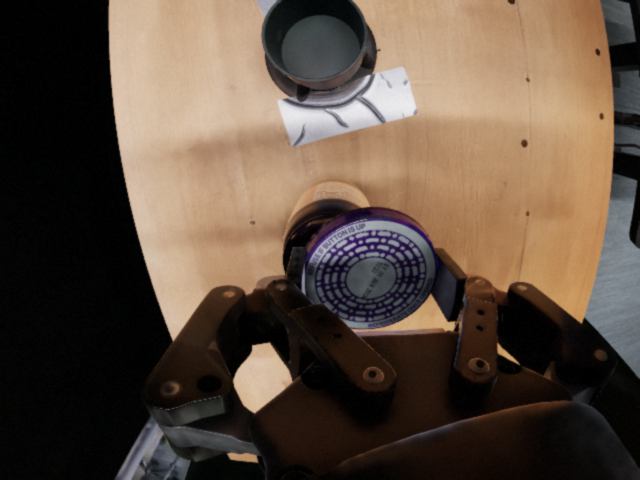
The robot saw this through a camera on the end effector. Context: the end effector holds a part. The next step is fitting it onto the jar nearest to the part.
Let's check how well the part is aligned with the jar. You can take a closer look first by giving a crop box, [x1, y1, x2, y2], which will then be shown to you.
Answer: [220, 110, 480, 370]
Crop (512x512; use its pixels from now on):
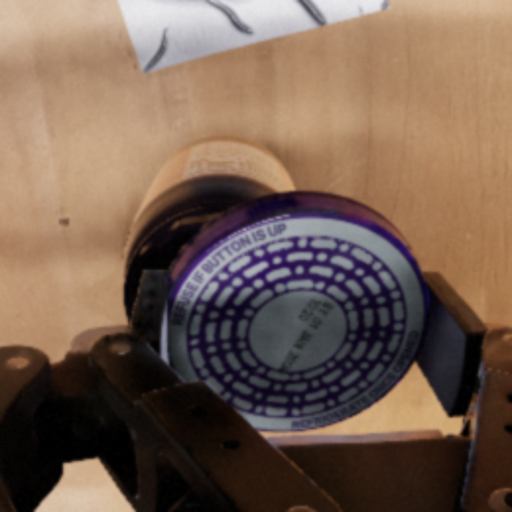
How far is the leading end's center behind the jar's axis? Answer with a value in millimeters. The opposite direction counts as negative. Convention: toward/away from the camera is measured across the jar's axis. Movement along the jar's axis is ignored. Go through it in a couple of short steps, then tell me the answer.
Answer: Leading end at (293, 313), jar at (218, 310)
Gap along the axis ≈ 34.8 mm
Pushed straight on, it lands at (283, 264)
Its miss has a component of 41.6 px toward the viewer
Scale that way ≈ 3.02 px/mm
Offset = 41.6 / 3.02 = 13.8 mm
Final answer: -13.8
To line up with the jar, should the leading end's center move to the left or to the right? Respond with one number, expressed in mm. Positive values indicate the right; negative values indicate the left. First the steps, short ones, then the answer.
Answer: Leading end at (293, 313), jar at (218, 310)
Gap along the axis ≈ 34.8 mm
Pushed straight on, it lands at (283, 264)
Its miss has a component of 67.6 px to the right
Scale that way ≈ 3.27 px/mm
Offset = 67.6 / 3.27 = 20.7 mm
Final answer: -20.7
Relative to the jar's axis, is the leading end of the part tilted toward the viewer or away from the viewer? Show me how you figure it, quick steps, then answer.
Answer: If it were straight, the part would be seen about 26° from end-on
It's seen about 35° from end-on
Its tail end leans 35 - 26 = 9° away from the viewer, so its leading end points toward the viewer
Final answer: Toward
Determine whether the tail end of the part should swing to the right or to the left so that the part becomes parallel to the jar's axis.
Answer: Left
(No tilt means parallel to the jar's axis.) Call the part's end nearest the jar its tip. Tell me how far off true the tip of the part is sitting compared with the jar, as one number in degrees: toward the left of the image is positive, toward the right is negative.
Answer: 2°
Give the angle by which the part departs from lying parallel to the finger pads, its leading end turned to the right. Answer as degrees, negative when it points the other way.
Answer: +1
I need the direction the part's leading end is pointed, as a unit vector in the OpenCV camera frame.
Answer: [-0.01, -0.48, 0.88]
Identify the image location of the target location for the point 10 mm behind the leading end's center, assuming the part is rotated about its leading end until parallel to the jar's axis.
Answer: (297, 331)
